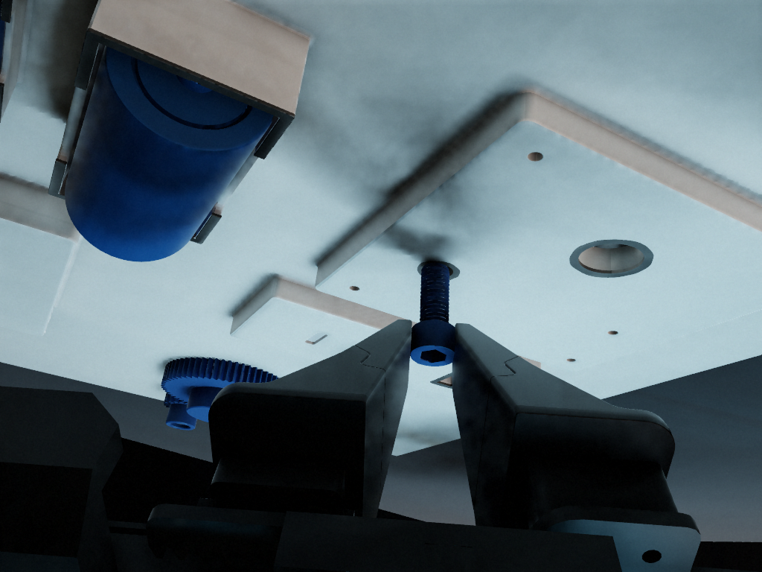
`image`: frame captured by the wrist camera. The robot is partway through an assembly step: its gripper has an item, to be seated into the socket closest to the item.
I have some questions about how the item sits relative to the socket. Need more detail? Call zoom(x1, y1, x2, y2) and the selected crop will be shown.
zoom(390, 250, 540, 400)
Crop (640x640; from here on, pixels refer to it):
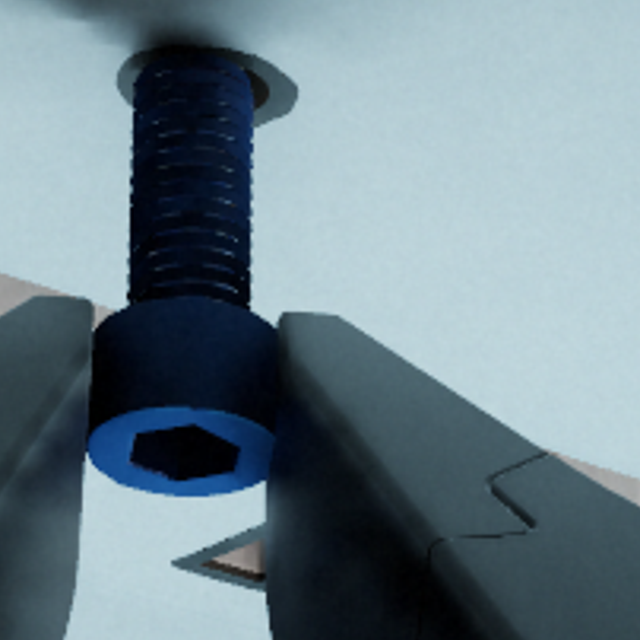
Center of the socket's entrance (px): (206, 88)
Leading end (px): (194, 86)
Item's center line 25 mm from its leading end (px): (184, 412)
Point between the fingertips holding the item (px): (199, 353)
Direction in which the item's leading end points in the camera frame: [0.06, -0.84, 0.53]
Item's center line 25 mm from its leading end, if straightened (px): (162, 429)
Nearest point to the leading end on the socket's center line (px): (204, 112)
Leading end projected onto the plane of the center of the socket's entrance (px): (196, 62)
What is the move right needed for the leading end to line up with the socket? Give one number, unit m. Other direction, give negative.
0.001
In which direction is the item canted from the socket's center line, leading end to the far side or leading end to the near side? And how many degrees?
Far side, 6.8 deg
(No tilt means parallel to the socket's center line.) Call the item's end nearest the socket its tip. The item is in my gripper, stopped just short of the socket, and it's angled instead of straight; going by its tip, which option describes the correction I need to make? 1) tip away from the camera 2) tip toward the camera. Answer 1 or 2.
2
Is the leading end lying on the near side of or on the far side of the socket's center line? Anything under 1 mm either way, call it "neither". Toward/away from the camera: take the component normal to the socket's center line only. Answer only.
Near side
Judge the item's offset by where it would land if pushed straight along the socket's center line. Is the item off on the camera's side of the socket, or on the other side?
the camera's side
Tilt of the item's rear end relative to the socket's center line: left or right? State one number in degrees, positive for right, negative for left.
3.0
